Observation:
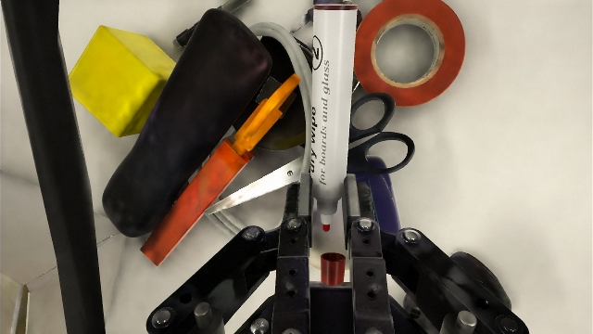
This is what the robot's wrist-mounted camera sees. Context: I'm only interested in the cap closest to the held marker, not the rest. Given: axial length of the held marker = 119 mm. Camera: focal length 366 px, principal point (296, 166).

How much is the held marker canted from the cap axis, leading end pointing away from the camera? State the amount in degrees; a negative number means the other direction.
19.2
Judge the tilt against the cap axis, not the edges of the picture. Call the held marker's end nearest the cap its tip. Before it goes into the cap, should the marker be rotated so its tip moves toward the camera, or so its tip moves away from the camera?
It should be rotated so its tip moves toward the camera.
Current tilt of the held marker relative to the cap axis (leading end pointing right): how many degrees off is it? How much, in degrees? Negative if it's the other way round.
-0.5
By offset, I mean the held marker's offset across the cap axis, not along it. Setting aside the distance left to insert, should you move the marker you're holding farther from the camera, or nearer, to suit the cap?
Farther
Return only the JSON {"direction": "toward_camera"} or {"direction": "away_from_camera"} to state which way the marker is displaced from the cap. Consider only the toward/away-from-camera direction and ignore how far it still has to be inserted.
{"direction": "toward_camera"}
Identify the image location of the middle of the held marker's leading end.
(326, 230)
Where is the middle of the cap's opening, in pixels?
(333, 256)
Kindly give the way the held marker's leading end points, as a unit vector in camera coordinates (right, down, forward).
[0.00, 0.90, 0.43]
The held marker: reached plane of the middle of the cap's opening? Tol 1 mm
no
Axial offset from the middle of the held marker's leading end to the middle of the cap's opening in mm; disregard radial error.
17 mm
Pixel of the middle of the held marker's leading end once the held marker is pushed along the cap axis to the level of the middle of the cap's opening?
(325, 258)
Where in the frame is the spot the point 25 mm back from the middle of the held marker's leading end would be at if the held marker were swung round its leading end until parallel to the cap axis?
(327, 187)
